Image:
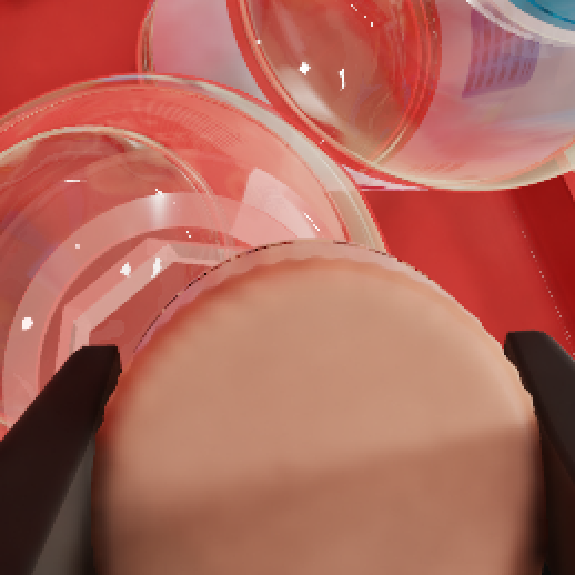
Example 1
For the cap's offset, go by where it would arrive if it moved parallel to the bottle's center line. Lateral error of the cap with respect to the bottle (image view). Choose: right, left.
Right
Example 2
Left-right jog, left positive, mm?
7 mm
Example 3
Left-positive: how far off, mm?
-7 mm
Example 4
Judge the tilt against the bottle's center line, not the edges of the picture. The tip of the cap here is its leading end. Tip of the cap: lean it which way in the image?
Left
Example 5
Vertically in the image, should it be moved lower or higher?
Higher
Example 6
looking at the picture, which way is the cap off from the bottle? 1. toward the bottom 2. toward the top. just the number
1
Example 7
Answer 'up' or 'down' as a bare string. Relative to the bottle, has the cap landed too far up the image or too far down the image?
down
